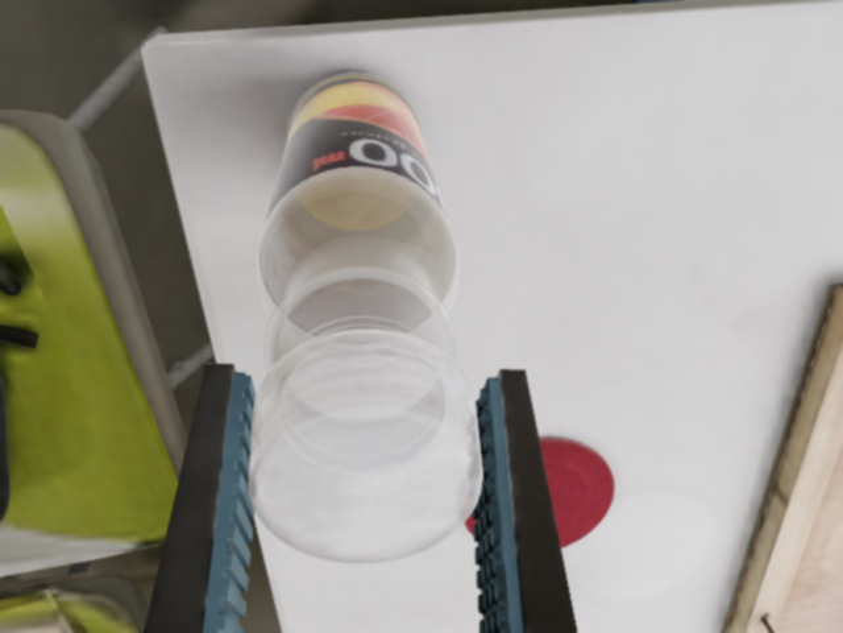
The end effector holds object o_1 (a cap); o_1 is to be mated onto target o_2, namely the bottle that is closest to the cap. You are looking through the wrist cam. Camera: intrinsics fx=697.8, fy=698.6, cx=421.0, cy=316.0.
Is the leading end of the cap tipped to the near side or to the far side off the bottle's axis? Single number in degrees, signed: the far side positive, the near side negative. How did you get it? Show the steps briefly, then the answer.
If it were straight, the cap would be seen about 38° from end-on
It's seen about 43° from end-on
Its back end leans 43 - 38 = 5° to the far side, so its leading end points to the near side
So: -5
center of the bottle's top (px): (363, 399)
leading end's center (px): (365, 413)
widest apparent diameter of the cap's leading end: 221 px
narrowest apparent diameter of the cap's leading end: 163 px
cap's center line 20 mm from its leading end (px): (367, 494)
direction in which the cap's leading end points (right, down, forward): [-0.09, -0.58, 0.81]
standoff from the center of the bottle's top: 3.7 mm
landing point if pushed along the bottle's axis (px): (365, 401)
